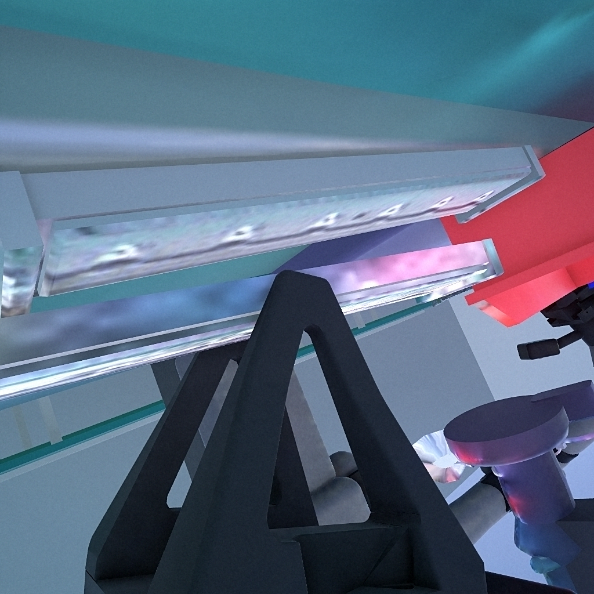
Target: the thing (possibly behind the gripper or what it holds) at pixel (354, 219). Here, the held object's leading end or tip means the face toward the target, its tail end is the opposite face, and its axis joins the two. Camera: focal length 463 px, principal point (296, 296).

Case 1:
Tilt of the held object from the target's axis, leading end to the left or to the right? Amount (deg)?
5° right

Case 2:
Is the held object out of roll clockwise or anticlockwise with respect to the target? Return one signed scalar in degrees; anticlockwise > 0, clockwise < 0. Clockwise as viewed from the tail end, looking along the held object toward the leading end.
1

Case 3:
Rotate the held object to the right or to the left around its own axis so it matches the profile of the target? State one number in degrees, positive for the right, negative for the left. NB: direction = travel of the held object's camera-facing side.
1
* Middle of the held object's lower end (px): (258, 292)
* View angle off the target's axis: 76°
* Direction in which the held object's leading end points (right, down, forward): [-0.29, -0.95, 0.14]
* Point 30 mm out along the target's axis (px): (395, 310)
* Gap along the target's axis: 9.7 mm
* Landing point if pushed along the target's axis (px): (246, 262)
